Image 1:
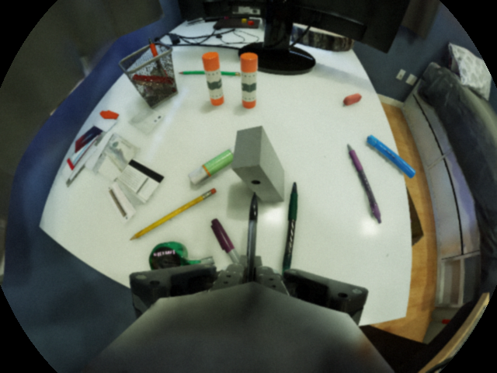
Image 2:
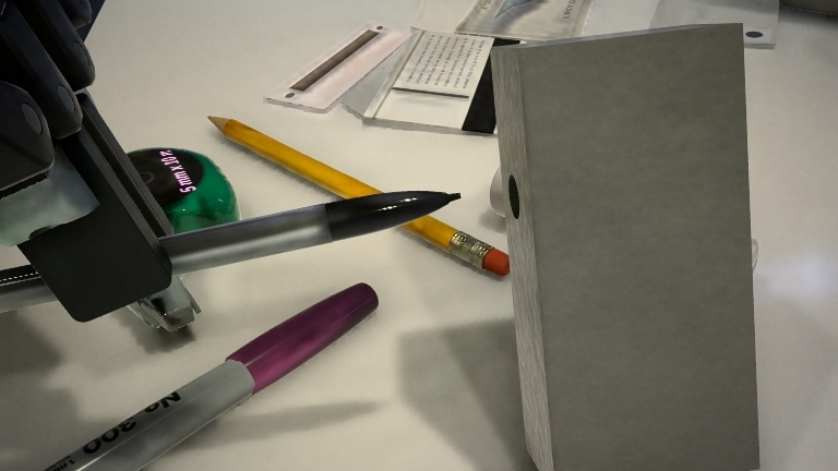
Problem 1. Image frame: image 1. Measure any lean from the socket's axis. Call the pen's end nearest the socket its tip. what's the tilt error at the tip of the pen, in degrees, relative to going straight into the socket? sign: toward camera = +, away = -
+4°
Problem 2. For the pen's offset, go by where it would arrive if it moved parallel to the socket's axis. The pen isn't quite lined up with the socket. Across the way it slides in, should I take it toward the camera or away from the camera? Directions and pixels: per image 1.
away
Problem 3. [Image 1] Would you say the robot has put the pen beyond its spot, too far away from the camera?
No
